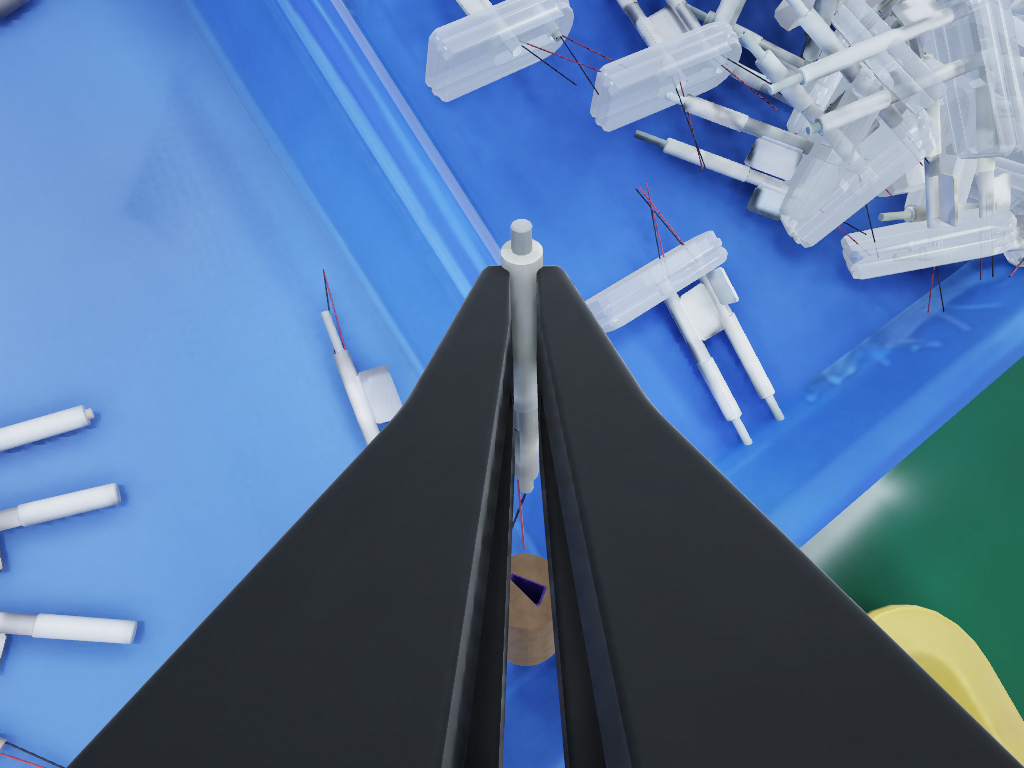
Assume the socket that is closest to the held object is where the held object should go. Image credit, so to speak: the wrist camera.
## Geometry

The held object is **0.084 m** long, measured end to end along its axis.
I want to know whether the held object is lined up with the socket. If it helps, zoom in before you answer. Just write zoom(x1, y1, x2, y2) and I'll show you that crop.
zoom(410, 450, 590, 630)
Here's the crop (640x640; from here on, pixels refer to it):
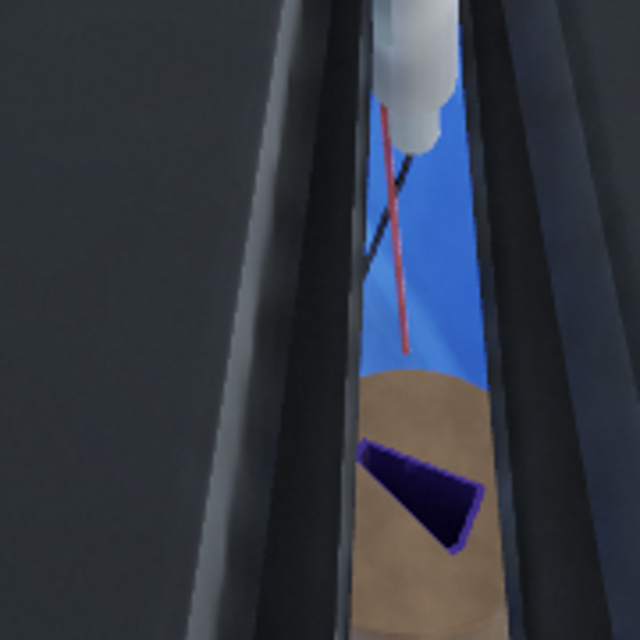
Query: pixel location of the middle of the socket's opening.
[408, 496]
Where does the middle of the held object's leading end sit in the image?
[374, 341]
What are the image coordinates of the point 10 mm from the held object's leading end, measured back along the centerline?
[370, 257]
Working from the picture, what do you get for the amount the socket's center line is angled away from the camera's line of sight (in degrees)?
24°
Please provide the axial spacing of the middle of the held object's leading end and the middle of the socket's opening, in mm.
2.8 mm
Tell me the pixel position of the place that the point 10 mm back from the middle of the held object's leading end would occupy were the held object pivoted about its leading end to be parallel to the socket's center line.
[369, 254]
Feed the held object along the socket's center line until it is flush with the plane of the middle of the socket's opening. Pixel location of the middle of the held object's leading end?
[375, 363]
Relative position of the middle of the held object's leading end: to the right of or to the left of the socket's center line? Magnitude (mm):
left, 1.6 mm
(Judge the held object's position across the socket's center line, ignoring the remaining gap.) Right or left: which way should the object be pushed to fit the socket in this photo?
It should be pushed to the right.
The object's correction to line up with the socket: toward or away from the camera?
Toward
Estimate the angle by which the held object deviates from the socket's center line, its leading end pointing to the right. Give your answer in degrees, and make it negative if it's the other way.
0
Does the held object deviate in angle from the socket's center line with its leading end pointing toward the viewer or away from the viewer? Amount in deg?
away, 1°
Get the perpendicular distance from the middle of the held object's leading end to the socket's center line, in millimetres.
8.5 mm
